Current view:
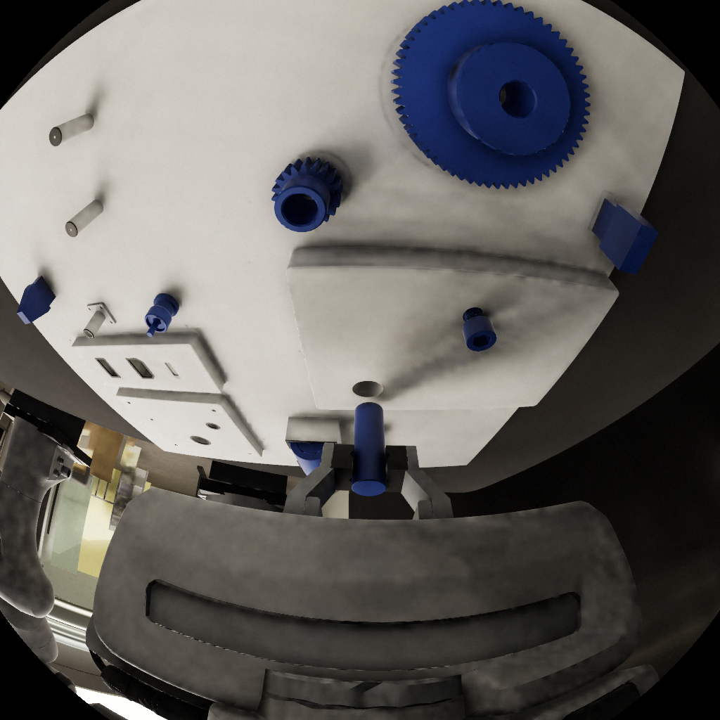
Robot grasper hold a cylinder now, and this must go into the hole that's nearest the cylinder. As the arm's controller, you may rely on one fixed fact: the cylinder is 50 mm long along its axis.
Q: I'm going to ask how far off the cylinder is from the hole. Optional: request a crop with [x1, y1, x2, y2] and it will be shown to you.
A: [310, 340, 490, 520]
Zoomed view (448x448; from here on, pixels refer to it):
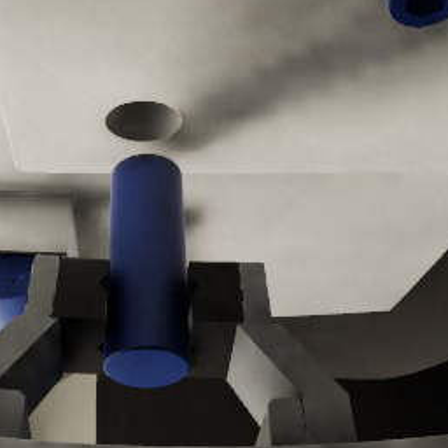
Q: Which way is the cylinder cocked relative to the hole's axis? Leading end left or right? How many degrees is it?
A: 0 degrees
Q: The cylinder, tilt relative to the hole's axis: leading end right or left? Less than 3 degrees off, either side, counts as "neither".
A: neither
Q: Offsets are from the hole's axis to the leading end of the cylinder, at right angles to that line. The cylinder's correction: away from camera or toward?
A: Toward the camera.
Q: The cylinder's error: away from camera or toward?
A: Away from the camera.
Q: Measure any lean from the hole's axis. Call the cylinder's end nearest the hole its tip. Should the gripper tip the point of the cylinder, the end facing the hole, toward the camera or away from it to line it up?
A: Toward the camera
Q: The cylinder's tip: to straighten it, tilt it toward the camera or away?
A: Toward, by 15°.
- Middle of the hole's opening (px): (143, 122)
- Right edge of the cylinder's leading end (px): (182, 176)
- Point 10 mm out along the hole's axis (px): (143, 161)
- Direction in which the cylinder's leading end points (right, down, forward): [0.02, -0.60, 0.80]
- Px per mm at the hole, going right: 4.5
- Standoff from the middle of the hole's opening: 8 mm
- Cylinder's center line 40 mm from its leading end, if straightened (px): (147, 346)
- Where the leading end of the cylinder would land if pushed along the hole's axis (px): (146, 145)
